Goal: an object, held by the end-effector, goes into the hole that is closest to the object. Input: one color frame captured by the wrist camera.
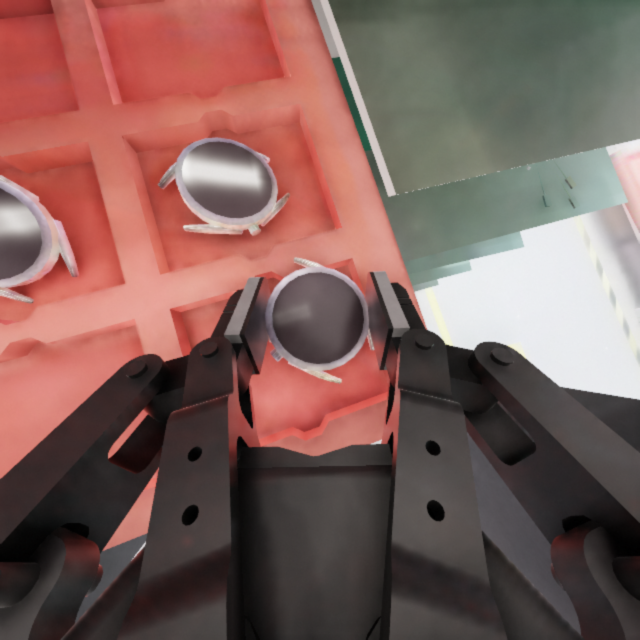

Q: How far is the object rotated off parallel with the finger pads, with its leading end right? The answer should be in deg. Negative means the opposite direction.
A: -10

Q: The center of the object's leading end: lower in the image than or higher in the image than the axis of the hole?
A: higher

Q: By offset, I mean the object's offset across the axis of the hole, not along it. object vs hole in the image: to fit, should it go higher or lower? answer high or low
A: low

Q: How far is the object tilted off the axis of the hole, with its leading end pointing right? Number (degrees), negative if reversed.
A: -2

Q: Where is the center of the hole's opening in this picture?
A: (287, 353)

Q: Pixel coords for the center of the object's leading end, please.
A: (316, 319)

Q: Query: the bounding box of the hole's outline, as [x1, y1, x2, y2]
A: [166, 249, 401, 475]

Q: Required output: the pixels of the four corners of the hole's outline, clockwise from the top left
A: (166, 300), (350, 249), (401, 403), (214, 475)

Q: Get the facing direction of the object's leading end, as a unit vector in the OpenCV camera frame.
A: [-0.14, 0.12, 0.98]

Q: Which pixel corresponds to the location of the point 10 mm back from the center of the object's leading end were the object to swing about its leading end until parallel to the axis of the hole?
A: (318, 317)

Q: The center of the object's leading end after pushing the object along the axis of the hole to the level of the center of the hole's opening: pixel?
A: (315, 320)
